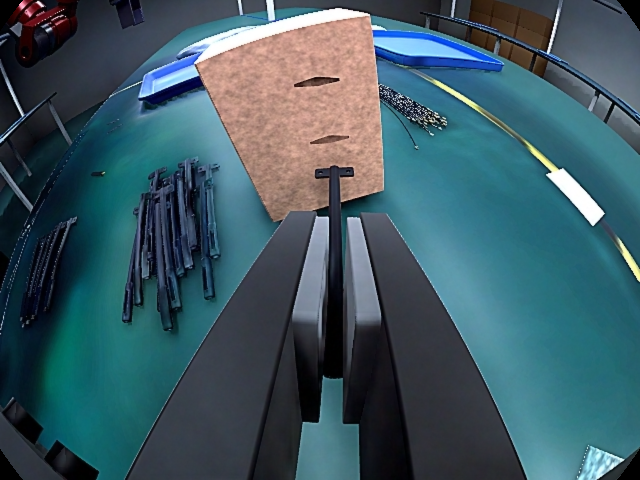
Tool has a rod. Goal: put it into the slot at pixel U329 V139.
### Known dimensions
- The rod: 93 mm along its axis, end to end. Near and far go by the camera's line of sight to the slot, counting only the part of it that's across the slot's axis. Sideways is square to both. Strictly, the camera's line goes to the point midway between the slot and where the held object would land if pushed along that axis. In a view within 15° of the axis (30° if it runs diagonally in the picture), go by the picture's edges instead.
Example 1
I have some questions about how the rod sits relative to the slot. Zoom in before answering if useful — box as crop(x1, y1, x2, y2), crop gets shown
crop(250, 120, 440, 310)
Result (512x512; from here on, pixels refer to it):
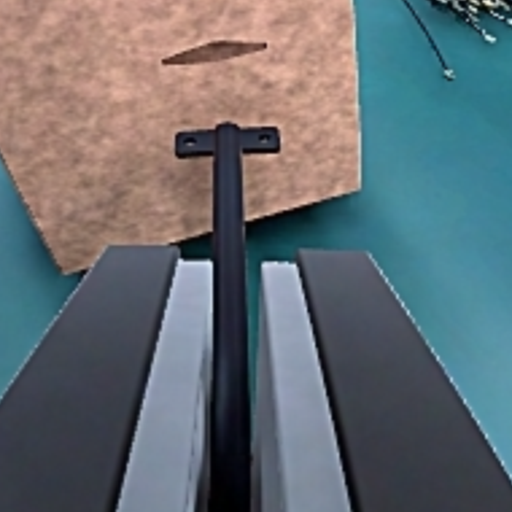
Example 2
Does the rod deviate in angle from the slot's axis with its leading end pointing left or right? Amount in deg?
10 degrees right
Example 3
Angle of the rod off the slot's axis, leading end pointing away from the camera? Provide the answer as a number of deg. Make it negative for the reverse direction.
12
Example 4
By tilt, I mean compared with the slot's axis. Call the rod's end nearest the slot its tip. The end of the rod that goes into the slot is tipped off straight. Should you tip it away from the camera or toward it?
toward
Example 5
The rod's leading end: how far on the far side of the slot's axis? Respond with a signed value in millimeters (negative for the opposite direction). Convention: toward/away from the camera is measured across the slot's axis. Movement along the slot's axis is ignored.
10.1
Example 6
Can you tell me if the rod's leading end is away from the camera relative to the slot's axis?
Yes
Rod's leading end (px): (226, 129)
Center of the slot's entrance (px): (214, 52)
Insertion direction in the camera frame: [-0.20, -0.78, 0.60]
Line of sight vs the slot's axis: 33 degrees
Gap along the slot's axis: 9.2 mm
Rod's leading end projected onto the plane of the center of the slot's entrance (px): (214, 101)
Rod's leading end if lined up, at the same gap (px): (227, 79)
